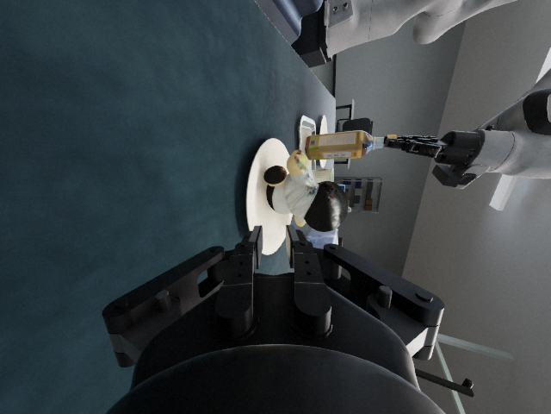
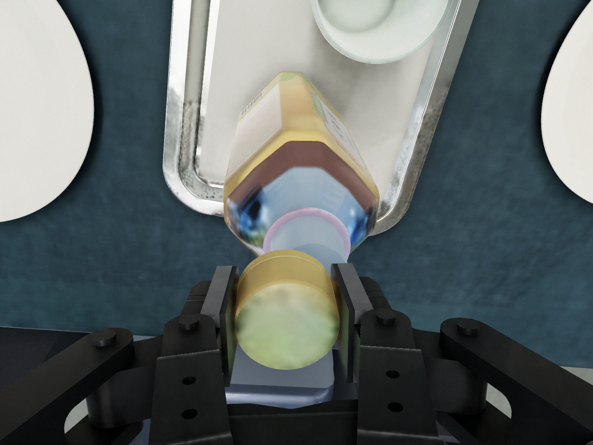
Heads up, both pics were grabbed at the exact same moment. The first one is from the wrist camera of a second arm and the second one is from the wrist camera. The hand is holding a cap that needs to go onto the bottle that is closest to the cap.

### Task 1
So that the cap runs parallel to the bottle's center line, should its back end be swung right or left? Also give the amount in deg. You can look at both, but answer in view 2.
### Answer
1 degree left

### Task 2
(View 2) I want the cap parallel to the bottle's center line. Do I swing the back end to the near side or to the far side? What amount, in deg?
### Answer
5 degrees to the far side

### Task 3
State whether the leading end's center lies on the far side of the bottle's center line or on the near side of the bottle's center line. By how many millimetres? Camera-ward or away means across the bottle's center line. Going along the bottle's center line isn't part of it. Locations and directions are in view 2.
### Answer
0 mm
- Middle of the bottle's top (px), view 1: (382, 142)
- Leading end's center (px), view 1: (385, 141)
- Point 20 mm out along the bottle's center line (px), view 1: (391, 142)
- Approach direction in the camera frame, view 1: [-0.91, -0.08, 0.41]
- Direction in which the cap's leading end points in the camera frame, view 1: [-0.91, -0.16, 0.37]
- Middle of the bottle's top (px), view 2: (310, 277)
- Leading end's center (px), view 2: (284, 292)
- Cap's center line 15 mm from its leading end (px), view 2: (286, 317)
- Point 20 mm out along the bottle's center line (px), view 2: (315, 312)
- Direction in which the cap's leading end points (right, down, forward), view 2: [-0.05, -0.38, 0.93]
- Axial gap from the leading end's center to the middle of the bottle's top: 8 mm
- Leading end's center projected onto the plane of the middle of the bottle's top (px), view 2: (284, 279)
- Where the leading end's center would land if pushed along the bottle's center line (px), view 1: (382, 141)

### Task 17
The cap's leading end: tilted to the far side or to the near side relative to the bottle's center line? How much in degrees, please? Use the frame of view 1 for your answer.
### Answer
0 degrees
